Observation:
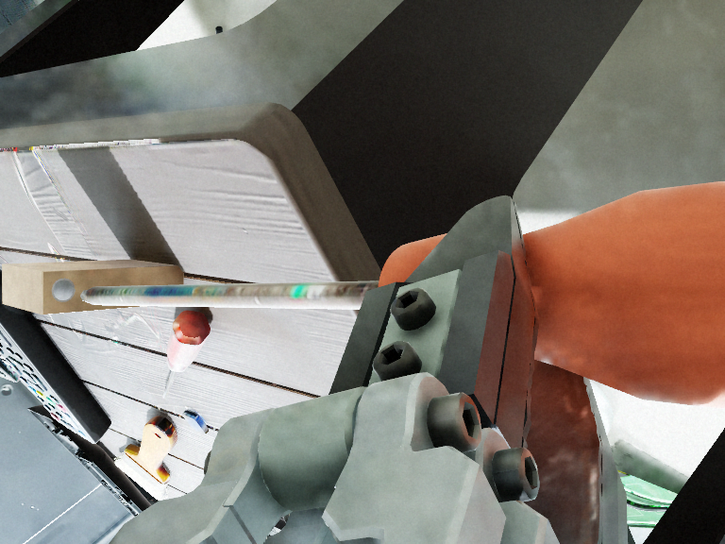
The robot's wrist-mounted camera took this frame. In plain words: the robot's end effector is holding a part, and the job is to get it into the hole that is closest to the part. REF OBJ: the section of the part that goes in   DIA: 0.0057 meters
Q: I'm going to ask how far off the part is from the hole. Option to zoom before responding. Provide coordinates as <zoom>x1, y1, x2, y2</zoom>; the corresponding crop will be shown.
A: <zoom>40, 230, 140, 330</zoom>
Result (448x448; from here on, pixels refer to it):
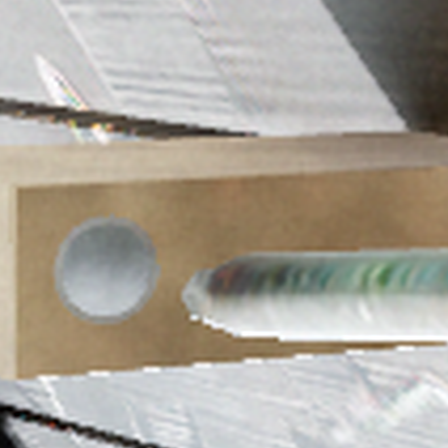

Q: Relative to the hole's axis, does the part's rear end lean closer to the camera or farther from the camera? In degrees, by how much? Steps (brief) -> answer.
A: If it were straight, the part would be seen about 27° from end-on
It's seen about 24° from end-on
Its rear end leans 27 - 24 = 3° closer to the camera, so its leading end points farther from the camera
Final answer: Closer, 3°

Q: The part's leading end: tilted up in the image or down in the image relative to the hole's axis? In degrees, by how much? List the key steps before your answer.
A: Leading end at x=187, y=295
30 mm back along its center line: x=389, y=295
If it were straight, that would be at x=401, y=342
The difference has a component of 43.4 px up in the image
At about 15.67 px/mm, that's 43.4 / 15.67 = 2.8 mm
Its rear end leans asin(2.8 / 30) = 5° that way, so its leading end points down in the image
Final answer: Down, 5°

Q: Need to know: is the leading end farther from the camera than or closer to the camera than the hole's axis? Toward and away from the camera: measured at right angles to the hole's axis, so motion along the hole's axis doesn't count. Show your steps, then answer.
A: Leading end at x=187, y=295, hole at x=106, y=269
Gap along the axis ≈ 9.8 mm
Pushed straight in, it lands at x=124, y=281
Its miss has a component of 20.3 px farther from the camera
Scale that way ≈ 13.21 px/mm
Offset = 20.3 / 13.21 = 1.5 mm
Final answer: Farther
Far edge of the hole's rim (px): x=150, y=279
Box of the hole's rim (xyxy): [61, 223, 151, 316]
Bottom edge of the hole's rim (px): x=95, y=316
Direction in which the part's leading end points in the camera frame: [-0.69, 0.02, 0.73]
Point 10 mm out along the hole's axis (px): x=170, y=283
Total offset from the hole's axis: 1.6 mm
